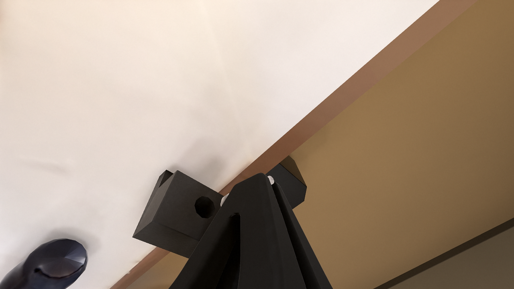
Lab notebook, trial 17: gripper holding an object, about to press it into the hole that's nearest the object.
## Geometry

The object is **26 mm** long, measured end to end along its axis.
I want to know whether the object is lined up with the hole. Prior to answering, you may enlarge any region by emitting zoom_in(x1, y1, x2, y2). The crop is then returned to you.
zoom_in(140, 180, 240, 280)
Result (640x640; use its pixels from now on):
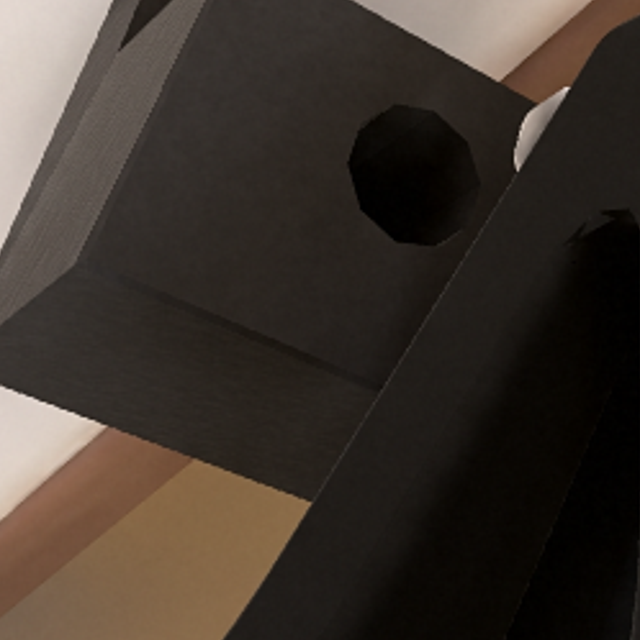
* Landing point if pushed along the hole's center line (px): (388, 258)
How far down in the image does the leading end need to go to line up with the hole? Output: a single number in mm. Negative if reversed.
-4
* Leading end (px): (539, 164)
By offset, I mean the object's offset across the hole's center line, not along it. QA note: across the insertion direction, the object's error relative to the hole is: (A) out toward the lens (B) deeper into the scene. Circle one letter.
A
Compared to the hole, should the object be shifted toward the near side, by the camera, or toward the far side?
Toward the far side, 6 mm.
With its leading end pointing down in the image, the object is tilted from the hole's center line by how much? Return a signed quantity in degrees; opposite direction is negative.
-1.2
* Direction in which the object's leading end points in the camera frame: [-0.67, 0.50, 0.55]
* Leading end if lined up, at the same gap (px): (561, 76)
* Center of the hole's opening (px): (416, 174)
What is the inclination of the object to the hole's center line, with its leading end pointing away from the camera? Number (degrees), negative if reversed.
2.0
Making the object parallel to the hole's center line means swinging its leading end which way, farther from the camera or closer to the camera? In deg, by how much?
2.0° closer
